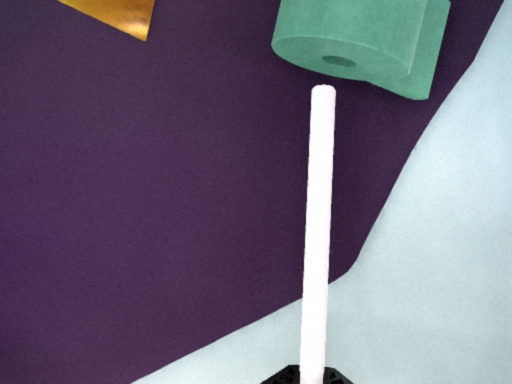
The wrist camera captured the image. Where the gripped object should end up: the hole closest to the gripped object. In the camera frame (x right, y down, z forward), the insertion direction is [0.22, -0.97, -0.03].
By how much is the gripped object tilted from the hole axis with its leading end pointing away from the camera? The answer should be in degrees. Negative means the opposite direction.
5

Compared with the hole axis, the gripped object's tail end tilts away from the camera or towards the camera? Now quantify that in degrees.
5 degrees towards

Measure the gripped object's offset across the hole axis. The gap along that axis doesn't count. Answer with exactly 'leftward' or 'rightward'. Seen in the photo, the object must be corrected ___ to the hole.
rightward
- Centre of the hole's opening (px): x=338, y=61
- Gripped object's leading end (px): x=323, y=87
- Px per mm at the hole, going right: 2.8
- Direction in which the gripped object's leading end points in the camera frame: [0.05, -1.00, 0.07]
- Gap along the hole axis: 10 mm
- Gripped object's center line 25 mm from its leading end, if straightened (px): x=308, y=154
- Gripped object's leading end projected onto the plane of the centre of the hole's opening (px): x=330, y=60
